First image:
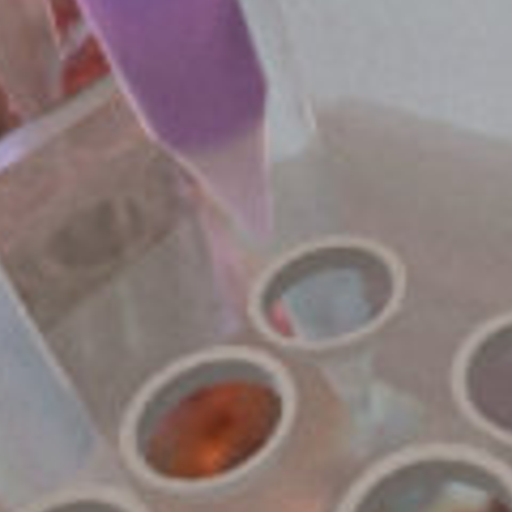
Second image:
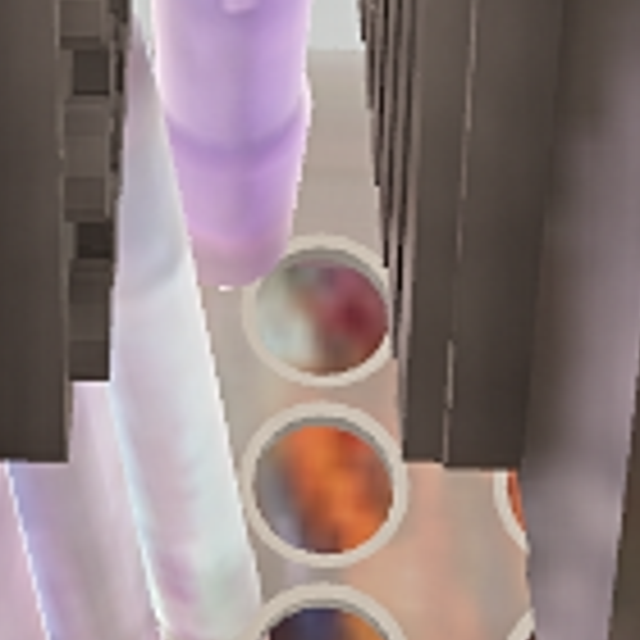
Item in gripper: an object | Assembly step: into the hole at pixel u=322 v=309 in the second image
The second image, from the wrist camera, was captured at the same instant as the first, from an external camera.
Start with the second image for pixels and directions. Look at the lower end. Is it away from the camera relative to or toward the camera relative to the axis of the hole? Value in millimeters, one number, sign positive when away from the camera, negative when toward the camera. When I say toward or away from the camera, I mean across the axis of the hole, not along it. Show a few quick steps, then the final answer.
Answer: The second image: lower end at (224, 282), hole at (322, 309)
The first image: lower end at (266, 241), hole at (326, 288)
Let g be the gap along the axis, d the offset away from the second image's camera, and s the offset to the right in the second image
s ≈ -8.4 mm
In the second image it looks 1.4 mm out along the axis: 0.37 g + 0.93 d + 0.05 s = 1.4
In the first image it looks 5.6 mm out along the axis: 0.75 g + 0.42 d - 0.51 s = 5.6
Solving: g = 0.8 mm, d = 1.6 mm
Answer: 1.6
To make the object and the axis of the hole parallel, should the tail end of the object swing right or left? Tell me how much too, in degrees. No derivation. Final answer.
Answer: Left, 1°
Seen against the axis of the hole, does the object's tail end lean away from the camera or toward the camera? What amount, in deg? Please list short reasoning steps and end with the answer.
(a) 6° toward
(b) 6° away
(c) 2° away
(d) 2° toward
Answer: Lower end at (224, 282)
50 mm back along its center line: (229, 69)
If it were straight, that would be at (225, 1)
The difference has a component of 65.5 px toward the camera
At about 13.19 px/mm, that's 65.5 / 13.19 = 5.0 mm
Its tail end leans asin(5.0 / 50) = 6° that way, so its lower end points away from the camera
Answer: a
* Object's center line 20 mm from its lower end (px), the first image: (187, 61)
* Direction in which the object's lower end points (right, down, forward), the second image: [0.03, 0.44, 0.90]
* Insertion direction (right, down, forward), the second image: [0.04, 0.53, 0.85]
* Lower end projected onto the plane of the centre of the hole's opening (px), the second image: (224, 285)
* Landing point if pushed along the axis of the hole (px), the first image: (268, 248)
